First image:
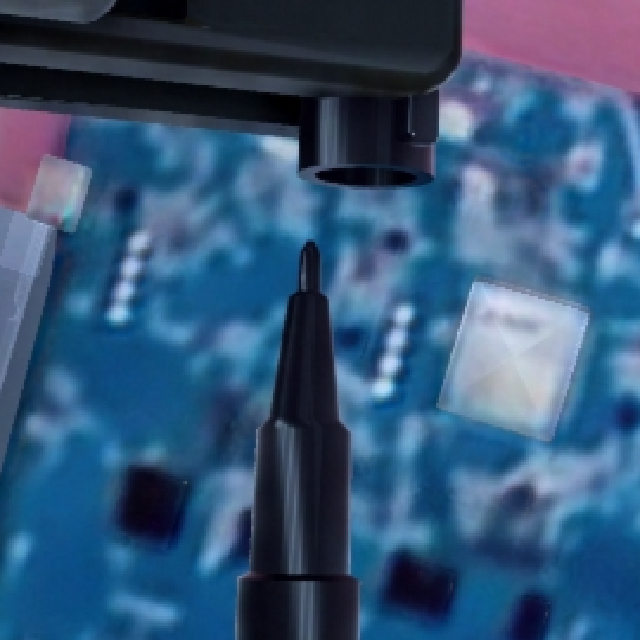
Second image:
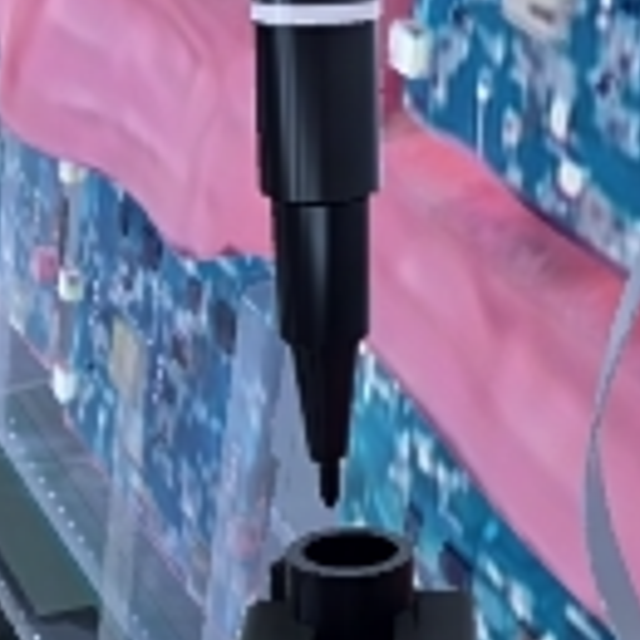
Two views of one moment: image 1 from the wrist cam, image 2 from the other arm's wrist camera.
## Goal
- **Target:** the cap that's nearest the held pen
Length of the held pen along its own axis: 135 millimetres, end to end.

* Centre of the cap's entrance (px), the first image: (365, 175)
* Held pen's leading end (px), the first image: (310, 241)
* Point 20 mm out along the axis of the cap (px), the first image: (355, 424)
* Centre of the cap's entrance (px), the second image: (350, 551)
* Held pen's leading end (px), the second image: (330, 508)
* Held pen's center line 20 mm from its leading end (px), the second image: (322, 270)
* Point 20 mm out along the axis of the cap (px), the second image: (341, 325)
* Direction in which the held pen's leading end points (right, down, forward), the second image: [0.01, 0.99, 0.15]
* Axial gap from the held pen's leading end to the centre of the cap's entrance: 6 mm
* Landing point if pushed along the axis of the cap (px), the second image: (333, 573)
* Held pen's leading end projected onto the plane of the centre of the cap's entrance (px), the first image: (313, 167)
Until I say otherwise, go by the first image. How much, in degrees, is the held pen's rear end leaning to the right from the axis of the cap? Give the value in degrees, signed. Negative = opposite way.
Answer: 0.4
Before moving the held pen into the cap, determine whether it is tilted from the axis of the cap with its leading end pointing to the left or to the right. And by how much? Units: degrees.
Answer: 0.4 deg left
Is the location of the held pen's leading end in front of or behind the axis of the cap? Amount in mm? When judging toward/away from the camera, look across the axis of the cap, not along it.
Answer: 2 mm in front
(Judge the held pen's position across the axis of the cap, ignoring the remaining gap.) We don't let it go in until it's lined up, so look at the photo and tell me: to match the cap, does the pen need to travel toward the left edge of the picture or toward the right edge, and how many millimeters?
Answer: Toward the right edge, 4 mm
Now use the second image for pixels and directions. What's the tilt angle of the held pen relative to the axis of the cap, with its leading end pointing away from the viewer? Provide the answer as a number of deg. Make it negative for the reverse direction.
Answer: -0.5
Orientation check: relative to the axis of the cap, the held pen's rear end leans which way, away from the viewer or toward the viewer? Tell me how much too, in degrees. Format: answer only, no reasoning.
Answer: 0.5 deg away
